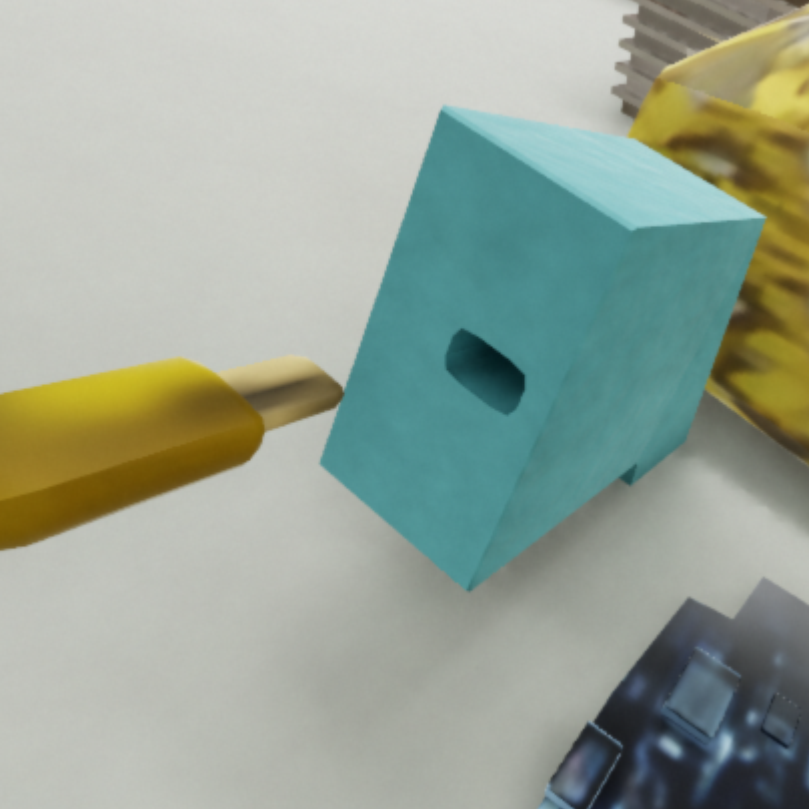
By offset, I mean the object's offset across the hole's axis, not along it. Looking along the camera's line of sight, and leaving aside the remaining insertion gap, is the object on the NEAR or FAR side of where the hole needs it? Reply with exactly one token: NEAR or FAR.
NEAR

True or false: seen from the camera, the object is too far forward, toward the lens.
True

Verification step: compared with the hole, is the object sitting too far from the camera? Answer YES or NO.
NO

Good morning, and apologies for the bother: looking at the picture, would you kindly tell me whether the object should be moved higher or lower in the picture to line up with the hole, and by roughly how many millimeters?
Lower, by 4 mm
